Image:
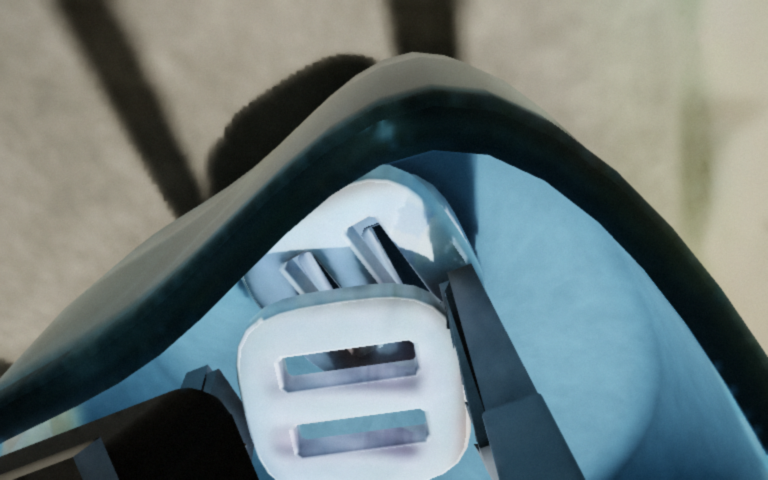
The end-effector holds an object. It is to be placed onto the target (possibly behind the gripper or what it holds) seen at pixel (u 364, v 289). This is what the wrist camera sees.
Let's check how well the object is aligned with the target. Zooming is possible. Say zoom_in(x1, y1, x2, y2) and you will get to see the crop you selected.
zoom_in(160, 40, 600, 480)
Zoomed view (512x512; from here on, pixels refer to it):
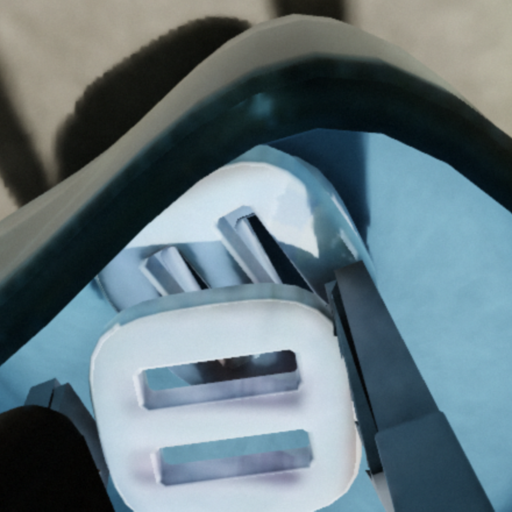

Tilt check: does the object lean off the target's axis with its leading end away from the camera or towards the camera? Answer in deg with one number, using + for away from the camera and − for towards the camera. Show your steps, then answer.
Leading end at [228, 400]
10 mm back along its center line: [224, 433]
If it were straight, that would be at [223, 446]
The difference has a component of 11.8 px towards the camera
At about 4.95 px/mm, that's 11.8 / 4.95 = 2.4 mm
Its rear end leans asin(2.4 / 10) = 14° that way, so its leading end points away from the camera
=> 14

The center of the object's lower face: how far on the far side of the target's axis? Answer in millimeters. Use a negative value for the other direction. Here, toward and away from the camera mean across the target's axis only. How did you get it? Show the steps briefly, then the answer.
Leading end at [228, 400], target at [237, 290]
Gap along the axis ≈ 5.8 mm
Pushed straight on, it lands at [231, 375]
Its miss has a component of 85.7 px away from the camera
Scale that way ≈ 5.0 px/mm
Offset = 85.7 / 5.0 = 17.1 mm
=> 17.1
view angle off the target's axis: 35°
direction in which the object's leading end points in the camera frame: [0.01, -0.29, 0.96]
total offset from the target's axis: 17.1 mm
